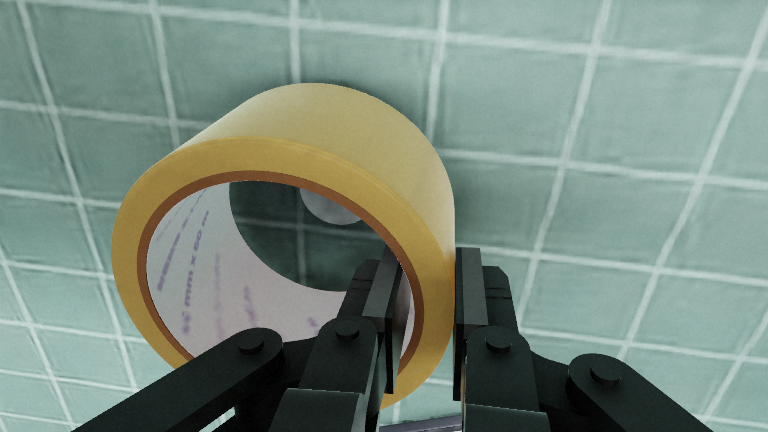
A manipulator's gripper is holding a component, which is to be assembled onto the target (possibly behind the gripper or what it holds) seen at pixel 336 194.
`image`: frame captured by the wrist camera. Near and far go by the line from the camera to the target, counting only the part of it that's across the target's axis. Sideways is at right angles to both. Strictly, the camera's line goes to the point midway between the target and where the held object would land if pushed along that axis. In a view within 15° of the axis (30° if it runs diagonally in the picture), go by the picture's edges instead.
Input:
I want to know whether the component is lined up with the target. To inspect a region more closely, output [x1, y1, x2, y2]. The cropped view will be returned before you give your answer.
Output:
[40, 0, 460, 420]
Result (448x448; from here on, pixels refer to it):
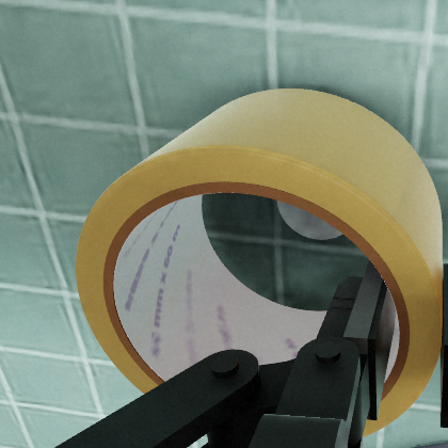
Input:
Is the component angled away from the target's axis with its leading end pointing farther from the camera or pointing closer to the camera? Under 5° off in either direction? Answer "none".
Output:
none
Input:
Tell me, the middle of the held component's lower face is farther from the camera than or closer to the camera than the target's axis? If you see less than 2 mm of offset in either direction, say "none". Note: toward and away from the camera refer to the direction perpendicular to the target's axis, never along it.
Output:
farther
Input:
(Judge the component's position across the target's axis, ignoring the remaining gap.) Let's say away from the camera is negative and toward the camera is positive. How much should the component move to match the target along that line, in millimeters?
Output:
+7.2 mm
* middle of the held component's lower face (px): (304, 225)
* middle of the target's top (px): (315, 207)
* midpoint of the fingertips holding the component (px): (416, 306)
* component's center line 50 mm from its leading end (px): (259, 315)
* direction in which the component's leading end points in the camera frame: [0.13, -0.48, 0.87]
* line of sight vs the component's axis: 32°
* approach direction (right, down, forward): [0.12, -0.49, 0.86]
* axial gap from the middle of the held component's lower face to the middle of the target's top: 2.4 mm
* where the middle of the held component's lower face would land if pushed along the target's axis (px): (306, 222)
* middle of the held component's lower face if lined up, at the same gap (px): (314, 210)
